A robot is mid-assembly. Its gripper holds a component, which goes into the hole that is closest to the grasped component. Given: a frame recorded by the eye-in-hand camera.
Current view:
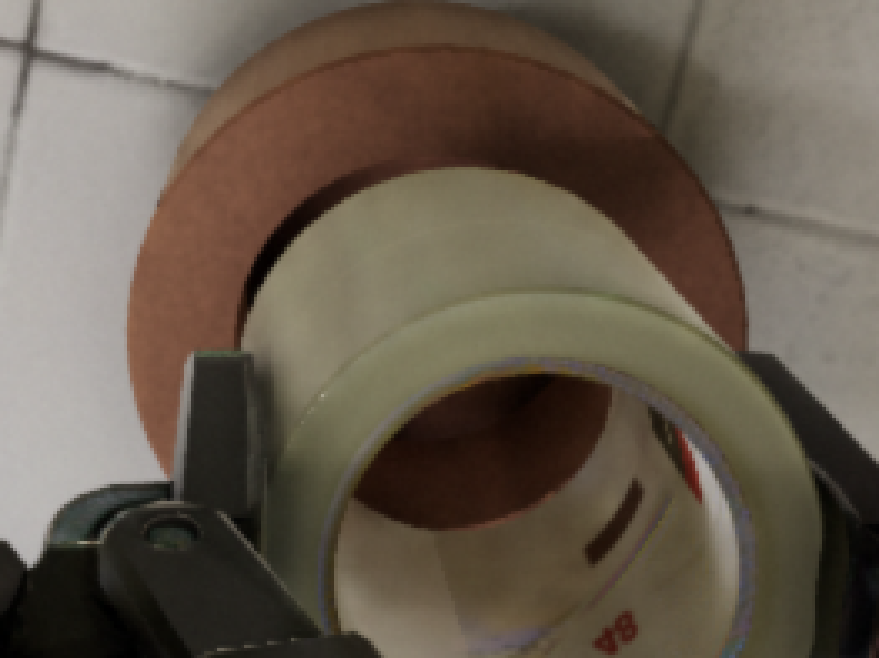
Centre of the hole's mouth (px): x=431, y=348
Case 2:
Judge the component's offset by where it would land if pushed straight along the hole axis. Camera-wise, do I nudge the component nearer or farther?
farther
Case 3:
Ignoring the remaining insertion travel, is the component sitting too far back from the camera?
No.
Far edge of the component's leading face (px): x=500, y=587
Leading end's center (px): x=457, y=384
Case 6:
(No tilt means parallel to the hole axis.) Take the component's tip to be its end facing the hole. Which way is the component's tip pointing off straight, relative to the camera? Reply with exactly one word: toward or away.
away
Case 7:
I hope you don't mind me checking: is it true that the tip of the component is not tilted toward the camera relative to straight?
Yes
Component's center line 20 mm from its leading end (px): x=484, y=450
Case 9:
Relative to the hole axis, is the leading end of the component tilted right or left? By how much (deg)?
4° left
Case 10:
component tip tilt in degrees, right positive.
-4
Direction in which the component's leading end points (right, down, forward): [0.02, -0.14, 0.99]
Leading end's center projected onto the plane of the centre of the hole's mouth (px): x=442, y=314
